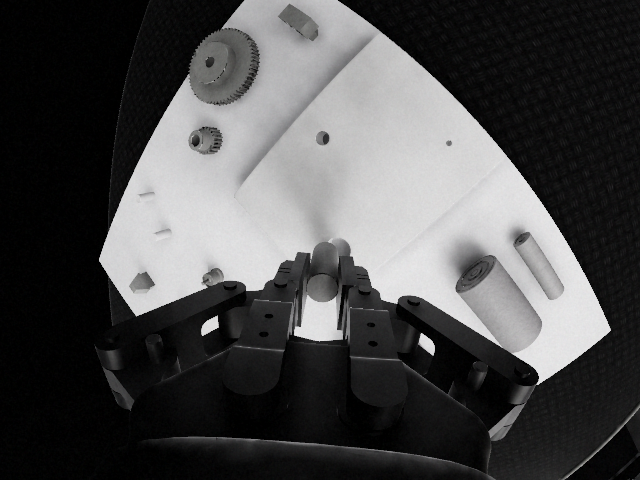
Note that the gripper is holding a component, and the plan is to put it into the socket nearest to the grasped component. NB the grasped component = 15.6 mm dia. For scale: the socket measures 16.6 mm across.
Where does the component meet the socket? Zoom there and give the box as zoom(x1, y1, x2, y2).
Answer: zoom(250, 200, 380, 330)
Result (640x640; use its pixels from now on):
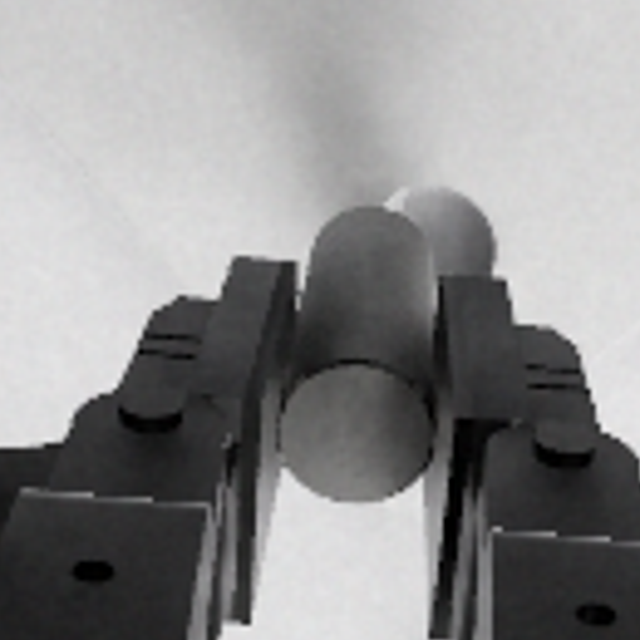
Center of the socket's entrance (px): (433, 247)
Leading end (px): (371, 263)
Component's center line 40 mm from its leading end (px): (359, 396)
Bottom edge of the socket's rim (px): (432, 307)
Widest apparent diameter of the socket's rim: 128 px
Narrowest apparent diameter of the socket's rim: 117 px
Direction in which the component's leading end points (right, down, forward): [0.05, -0.29, 0.96]
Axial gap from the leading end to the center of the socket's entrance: 10.9 mm
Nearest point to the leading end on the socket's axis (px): (409, 271)
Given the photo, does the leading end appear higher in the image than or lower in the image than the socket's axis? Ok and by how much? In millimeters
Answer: Higher, 0.5 mm
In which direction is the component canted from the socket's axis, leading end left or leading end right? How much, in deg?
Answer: Left, 16 degrees
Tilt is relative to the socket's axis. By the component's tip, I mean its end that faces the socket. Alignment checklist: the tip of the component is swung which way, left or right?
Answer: left
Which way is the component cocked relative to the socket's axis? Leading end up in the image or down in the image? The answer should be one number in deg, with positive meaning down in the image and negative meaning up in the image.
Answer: -2
